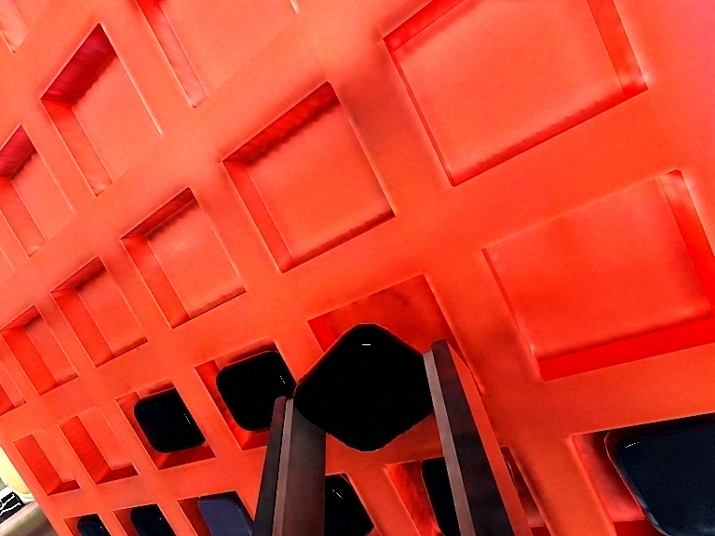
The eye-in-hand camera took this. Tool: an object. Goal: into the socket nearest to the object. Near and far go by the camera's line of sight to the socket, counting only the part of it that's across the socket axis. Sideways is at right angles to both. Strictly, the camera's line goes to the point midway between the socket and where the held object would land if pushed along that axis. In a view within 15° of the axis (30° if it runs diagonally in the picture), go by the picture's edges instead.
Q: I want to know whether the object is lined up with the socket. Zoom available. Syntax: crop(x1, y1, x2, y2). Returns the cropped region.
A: crop(220, 200, 510, 490)
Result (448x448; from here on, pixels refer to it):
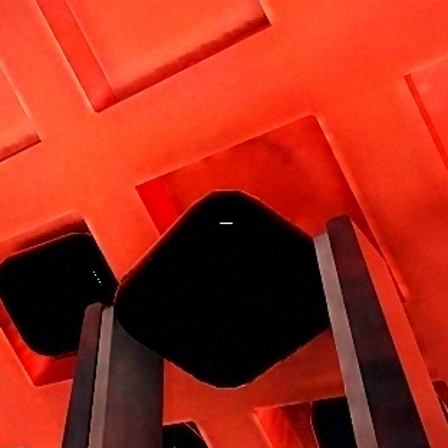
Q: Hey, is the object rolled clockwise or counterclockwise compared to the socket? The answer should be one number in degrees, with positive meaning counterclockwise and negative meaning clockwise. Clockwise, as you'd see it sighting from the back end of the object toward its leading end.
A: 23
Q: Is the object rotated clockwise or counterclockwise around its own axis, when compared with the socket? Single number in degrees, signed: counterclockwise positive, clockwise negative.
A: 23
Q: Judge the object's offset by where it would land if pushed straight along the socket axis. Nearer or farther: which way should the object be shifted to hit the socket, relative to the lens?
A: Farther
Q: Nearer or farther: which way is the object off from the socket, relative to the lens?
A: Nearer
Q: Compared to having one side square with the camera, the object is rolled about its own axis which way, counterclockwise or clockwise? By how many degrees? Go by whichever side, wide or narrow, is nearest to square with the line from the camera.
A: Clockwise, 29°
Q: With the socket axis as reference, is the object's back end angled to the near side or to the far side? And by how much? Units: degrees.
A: Far side, 7°
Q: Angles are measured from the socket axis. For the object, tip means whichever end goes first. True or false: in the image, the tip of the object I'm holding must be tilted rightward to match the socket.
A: True
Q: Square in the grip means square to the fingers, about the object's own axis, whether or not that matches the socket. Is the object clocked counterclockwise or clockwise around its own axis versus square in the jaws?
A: Counterclockwise
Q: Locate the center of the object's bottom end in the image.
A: (229,277)
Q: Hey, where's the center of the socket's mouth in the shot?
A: (261,240)
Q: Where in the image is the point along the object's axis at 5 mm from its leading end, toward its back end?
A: (226,296)
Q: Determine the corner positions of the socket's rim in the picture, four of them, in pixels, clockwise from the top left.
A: (133,186), (314,111), (407,302), (218,345)
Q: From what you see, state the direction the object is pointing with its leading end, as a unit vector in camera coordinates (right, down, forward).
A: [0.16, -0.44, 0.88]
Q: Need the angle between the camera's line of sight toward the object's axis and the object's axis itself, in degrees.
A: 45°
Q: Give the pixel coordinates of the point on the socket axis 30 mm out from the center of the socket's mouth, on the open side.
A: (223,320)
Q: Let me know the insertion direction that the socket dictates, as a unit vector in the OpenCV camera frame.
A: [0.32, -0.26, 0.91]
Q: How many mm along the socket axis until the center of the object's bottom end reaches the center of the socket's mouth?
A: 20.6 mm
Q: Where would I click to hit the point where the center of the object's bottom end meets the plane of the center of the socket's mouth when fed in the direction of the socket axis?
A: (254,229)
